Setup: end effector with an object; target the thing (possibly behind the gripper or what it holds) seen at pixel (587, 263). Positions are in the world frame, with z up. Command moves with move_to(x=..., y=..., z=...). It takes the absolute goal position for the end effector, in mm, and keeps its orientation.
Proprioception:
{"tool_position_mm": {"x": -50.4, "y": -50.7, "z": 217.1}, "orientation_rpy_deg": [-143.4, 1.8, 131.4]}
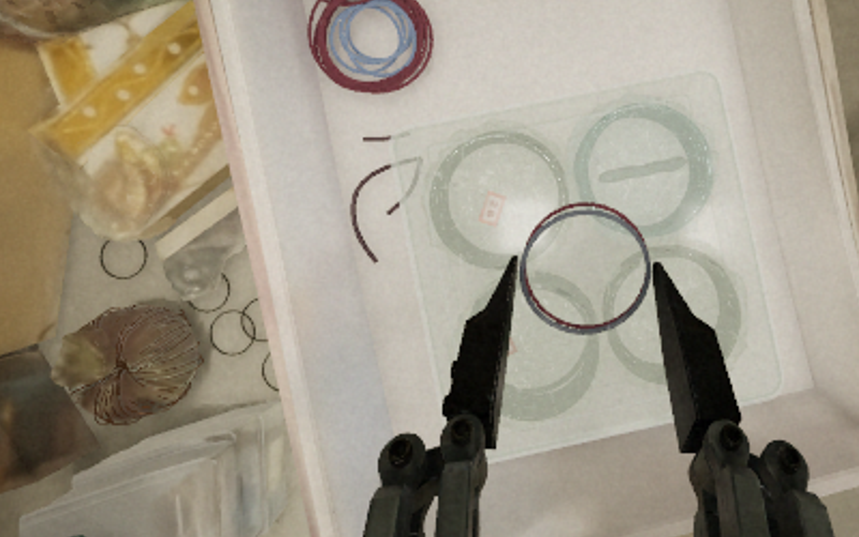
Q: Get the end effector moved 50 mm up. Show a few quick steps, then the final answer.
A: Now at {"x": -50.4, "y": -50.7, "z": 217.1}
Move by {"x": 0.0, "y": 0.0, "z": 50.0}
x: -50.4 + 0.0 = -50.4
y: -50.7 + 0.0 = -50.7
z: 217.1 + 50.0 = 267.1
Final answer: move_to(x=-50.4, y=-50.7, z=267.1)
